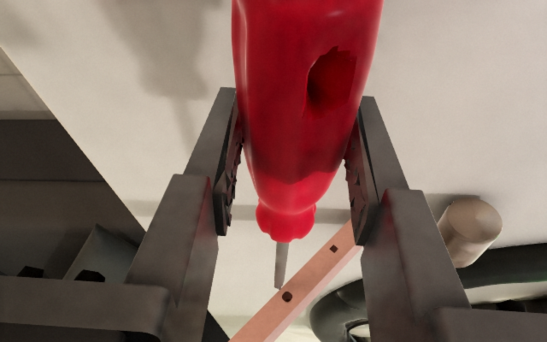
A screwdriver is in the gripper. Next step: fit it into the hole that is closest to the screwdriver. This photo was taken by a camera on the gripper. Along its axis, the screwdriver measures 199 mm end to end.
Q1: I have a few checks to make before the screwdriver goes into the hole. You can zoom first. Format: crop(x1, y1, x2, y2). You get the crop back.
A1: crop(220, 240, 320, 340)
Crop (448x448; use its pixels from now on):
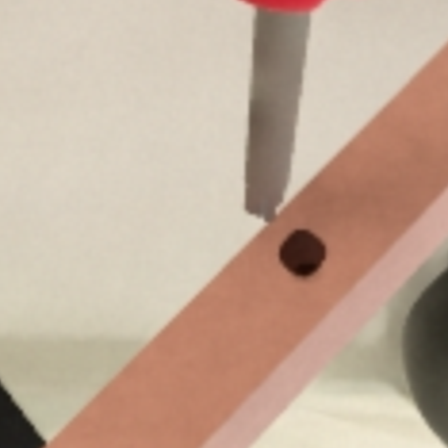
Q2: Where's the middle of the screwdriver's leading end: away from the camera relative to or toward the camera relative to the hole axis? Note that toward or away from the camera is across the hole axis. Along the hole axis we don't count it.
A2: away
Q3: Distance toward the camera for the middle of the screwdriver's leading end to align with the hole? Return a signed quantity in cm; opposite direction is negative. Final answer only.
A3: 0.43
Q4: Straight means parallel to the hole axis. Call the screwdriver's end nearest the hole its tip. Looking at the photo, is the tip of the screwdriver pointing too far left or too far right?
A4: It's pointing too far left.
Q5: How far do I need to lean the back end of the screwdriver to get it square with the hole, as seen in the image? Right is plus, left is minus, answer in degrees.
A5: -6°
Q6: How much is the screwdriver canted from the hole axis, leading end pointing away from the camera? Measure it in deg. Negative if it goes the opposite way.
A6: 3
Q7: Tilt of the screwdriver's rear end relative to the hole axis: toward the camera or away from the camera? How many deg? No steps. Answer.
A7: toward, 3°
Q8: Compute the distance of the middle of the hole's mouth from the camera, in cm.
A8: 24.2 cm
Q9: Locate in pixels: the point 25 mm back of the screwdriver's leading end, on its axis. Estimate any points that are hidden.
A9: (269, 154)
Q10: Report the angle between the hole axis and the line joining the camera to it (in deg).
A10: 17°
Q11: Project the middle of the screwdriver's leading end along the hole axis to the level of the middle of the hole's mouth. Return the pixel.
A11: (266, 229)
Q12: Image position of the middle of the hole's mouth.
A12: (302, 253)
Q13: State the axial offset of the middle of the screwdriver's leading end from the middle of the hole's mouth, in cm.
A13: 0.63 cm
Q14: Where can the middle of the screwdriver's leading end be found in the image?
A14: (263, 214)
